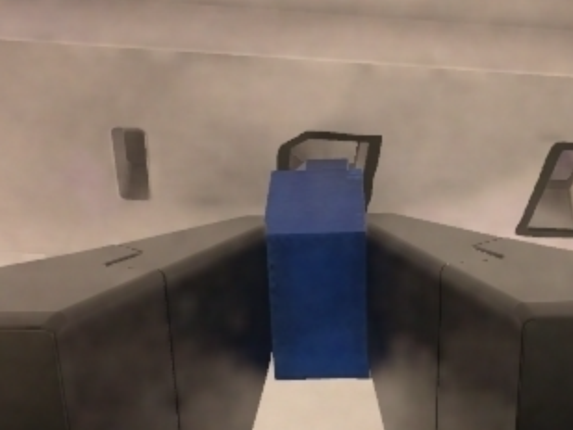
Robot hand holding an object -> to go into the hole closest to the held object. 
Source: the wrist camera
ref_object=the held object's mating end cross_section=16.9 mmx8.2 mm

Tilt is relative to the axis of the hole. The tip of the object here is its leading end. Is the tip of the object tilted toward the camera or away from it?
away
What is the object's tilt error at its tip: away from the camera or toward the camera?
The tip is off by 28.4° away from the camera.
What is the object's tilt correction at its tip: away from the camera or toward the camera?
The tip needs 28.4° toward the camera.
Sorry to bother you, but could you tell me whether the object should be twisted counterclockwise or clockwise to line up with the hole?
Clockwise
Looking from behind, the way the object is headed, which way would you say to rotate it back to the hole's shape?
Clockwise.
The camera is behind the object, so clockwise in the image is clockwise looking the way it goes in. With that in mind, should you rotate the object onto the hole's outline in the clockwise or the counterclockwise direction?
Rotate it in the clockwise direction.
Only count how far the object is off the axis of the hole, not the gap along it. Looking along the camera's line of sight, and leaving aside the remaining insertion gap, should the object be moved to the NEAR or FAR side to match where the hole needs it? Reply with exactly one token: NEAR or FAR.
NEAR
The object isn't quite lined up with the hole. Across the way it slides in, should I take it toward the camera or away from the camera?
toward
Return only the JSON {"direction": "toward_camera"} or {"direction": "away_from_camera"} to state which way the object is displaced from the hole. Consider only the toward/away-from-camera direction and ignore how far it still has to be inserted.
{"direction": "away_from_camera"}
